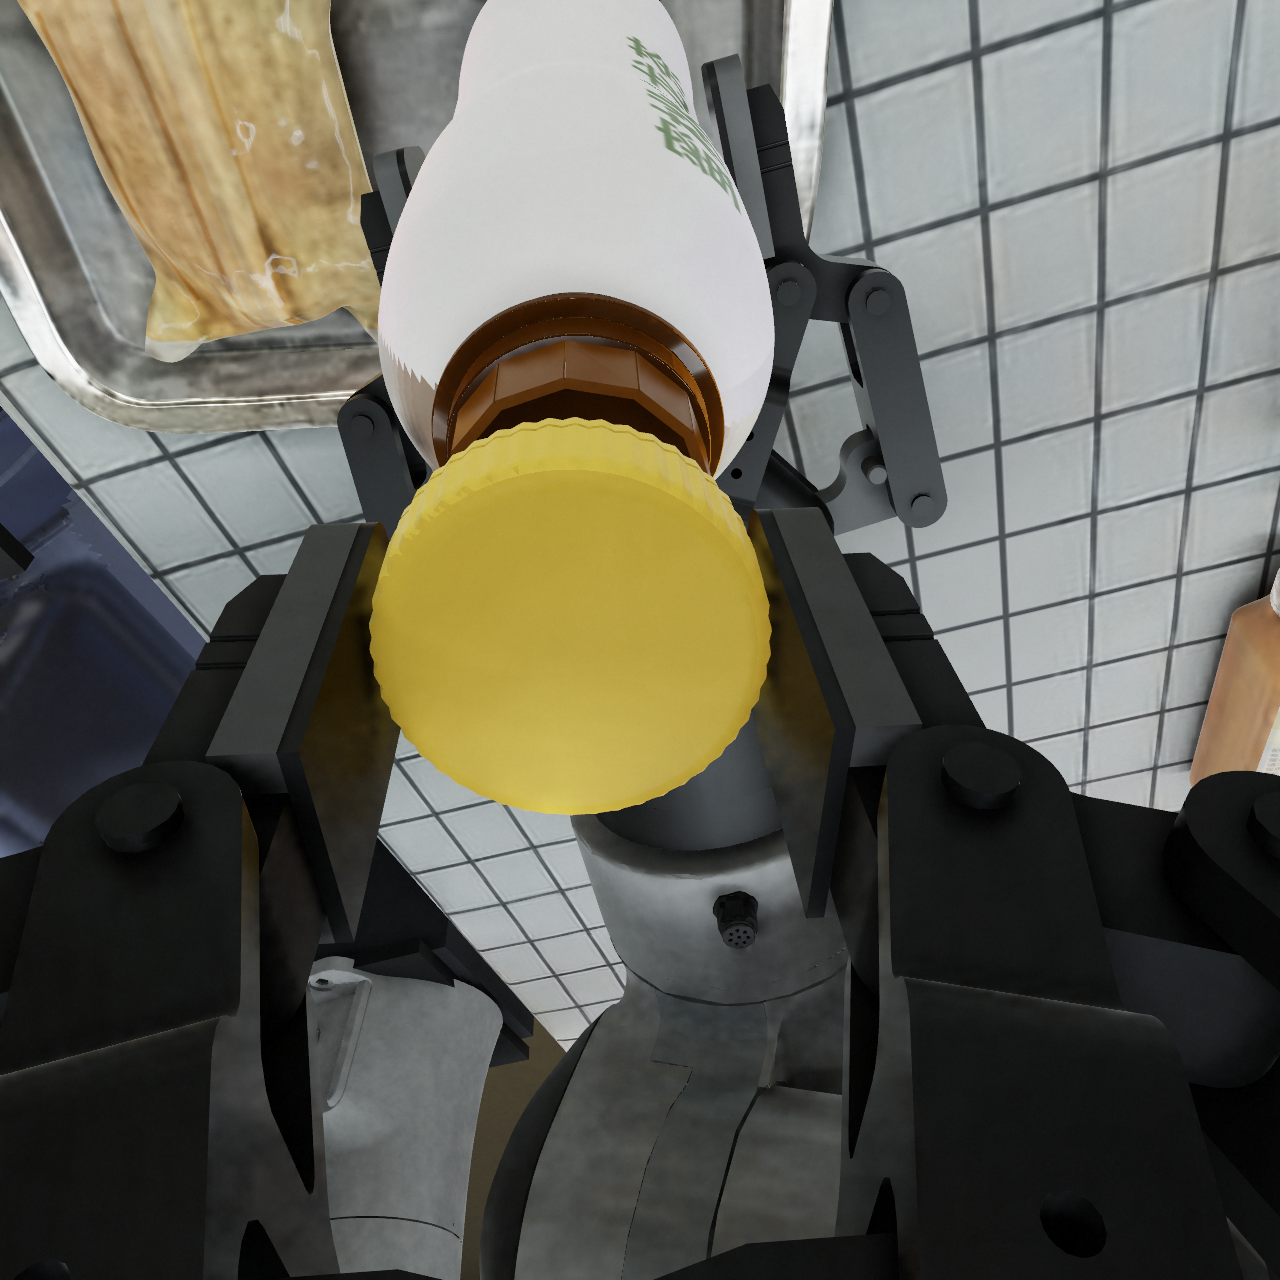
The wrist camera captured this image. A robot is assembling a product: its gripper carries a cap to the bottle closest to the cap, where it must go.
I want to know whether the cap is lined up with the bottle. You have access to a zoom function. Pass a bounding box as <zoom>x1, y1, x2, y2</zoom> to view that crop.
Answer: <zoom>290, 230, 890, 830</zoom>
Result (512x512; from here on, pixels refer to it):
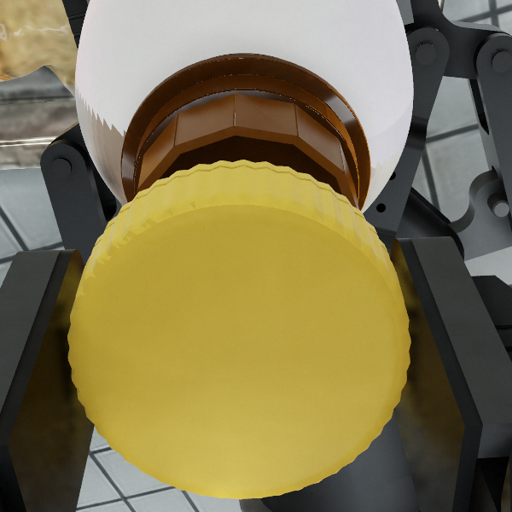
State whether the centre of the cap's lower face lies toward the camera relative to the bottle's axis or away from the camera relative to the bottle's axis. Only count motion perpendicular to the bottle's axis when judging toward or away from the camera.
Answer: Toward
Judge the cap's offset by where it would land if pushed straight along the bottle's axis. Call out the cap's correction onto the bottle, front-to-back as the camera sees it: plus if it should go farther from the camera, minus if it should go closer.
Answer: +3.2 mm
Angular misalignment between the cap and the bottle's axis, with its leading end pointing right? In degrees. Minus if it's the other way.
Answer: 0
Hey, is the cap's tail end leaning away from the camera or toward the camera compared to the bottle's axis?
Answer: Toward
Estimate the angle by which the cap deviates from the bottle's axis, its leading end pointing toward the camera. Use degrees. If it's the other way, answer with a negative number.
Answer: -16
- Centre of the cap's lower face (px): [242, 315]
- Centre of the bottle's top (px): [247, 231]
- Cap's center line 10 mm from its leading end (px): [241, 351]
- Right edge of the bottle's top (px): [360, 232]
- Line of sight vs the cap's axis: 25 degrees
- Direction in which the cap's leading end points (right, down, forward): [-0.06, -0.45, 0.89]
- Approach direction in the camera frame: [-0.05, -0.68, 0.73]
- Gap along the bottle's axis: 23.4 mm
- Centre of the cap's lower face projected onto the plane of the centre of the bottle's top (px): [242, 212]
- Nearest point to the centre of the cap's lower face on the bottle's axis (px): [247, 334]
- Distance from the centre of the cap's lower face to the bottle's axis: 3.3 mm
